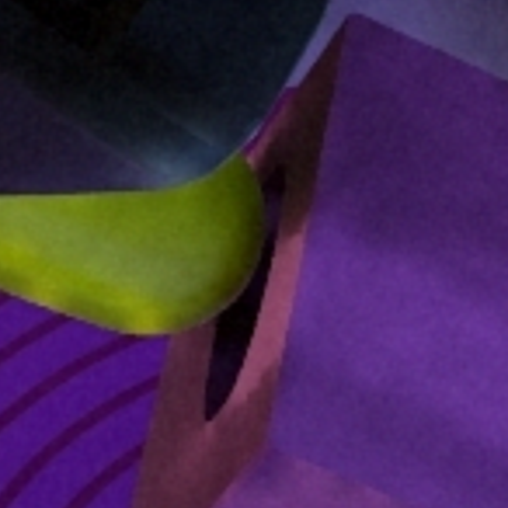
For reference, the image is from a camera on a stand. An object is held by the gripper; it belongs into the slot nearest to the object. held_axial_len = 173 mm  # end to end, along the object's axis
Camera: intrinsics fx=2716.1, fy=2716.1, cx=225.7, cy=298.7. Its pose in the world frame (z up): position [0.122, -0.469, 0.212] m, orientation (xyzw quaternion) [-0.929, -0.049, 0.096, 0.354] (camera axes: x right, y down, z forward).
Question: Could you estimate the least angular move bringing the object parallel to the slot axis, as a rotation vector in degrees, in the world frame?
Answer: [0, 7, 1]
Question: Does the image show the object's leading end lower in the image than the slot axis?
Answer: no
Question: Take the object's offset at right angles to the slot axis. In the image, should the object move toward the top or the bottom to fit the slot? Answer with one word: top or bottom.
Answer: bottom
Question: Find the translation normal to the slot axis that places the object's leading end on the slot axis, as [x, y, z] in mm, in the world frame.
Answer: [-1.5, -1.9, -2.4]
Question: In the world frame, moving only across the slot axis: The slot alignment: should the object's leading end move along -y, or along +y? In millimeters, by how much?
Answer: -y, 1.9 mm
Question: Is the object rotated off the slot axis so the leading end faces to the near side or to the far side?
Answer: near side
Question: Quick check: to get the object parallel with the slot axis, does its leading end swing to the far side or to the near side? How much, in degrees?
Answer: far side, 6°
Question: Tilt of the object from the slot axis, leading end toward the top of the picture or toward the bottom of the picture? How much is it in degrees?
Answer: up, 4°
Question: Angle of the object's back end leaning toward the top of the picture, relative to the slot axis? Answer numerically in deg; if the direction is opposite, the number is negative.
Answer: -4
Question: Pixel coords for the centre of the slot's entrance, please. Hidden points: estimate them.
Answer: (245, 289)
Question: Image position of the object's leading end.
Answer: (261, 252)
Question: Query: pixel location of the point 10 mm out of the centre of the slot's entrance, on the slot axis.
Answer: (133, 242)
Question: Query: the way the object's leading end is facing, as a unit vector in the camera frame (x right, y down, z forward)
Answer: [0.94, 0.32, 0.12]
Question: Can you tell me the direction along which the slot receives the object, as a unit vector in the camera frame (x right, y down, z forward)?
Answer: [0.90, 0.38, 0.22]
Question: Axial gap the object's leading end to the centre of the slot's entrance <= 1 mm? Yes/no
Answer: yes
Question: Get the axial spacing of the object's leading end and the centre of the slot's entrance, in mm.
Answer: 0.2 mm
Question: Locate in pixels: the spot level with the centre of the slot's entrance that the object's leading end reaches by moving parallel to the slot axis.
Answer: (262, 253)
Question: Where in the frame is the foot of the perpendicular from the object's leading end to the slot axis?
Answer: (243, 288)
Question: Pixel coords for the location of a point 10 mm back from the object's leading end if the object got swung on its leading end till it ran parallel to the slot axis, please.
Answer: (149, 204)
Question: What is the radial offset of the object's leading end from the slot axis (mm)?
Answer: 3.4 mm
